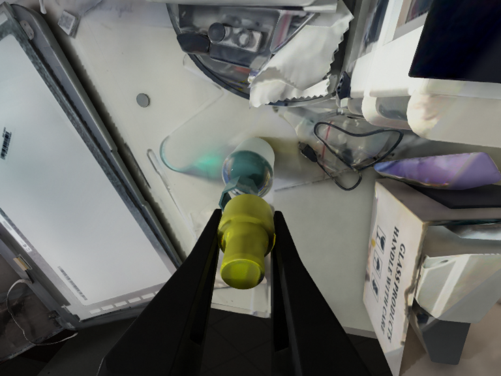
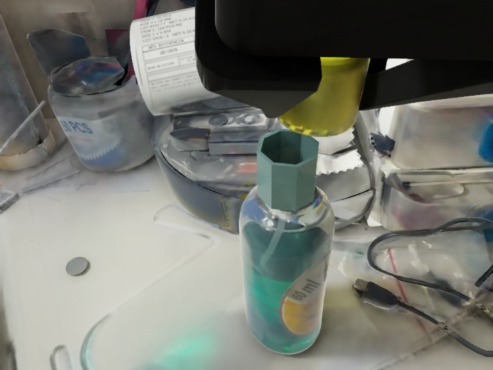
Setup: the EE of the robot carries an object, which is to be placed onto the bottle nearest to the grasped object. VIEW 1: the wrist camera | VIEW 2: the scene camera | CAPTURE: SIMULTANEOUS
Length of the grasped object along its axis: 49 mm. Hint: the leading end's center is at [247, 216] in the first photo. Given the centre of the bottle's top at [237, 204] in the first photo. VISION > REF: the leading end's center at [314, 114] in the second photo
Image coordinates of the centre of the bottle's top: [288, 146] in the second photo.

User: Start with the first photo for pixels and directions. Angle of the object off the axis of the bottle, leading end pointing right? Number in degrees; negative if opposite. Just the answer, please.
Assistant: -4
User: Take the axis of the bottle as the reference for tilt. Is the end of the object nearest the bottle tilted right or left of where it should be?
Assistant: left
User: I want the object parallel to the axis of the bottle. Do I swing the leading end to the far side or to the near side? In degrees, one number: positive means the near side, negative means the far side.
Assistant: 2
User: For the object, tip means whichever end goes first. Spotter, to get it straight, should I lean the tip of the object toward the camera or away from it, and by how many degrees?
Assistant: Toward the camera, 2°
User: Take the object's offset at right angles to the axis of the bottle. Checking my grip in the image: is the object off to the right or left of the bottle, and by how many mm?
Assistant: Right, 8.5 mm
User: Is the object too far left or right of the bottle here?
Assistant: right
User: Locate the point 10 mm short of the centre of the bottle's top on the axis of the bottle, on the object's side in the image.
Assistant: [234, 211]
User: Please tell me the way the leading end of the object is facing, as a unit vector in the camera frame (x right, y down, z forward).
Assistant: [0.04, -0.34, 0.94]
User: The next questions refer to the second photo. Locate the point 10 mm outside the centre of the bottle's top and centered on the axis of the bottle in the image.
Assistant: [289, 124]
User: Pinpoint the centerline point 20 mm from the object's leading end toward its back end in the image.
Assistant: [322, 60]
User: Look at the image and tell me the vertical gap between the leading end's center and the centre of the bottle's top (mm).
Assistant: 13.9 mm
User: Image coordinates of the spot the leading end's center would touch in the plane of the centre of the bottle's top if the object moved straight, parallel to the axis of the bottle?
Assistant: [311, 146]
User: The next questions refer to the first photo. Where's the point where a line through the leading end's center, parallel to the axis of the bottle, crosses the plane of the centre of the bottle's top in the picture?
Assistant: [250, 206]
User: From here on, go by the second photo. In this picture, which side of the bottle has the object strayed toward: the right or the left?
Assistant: It has strayed toward the right.
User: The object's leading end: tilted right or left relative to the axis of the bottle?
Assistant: Left
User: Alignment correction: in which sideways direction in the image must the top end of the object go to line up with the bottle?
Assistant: Left
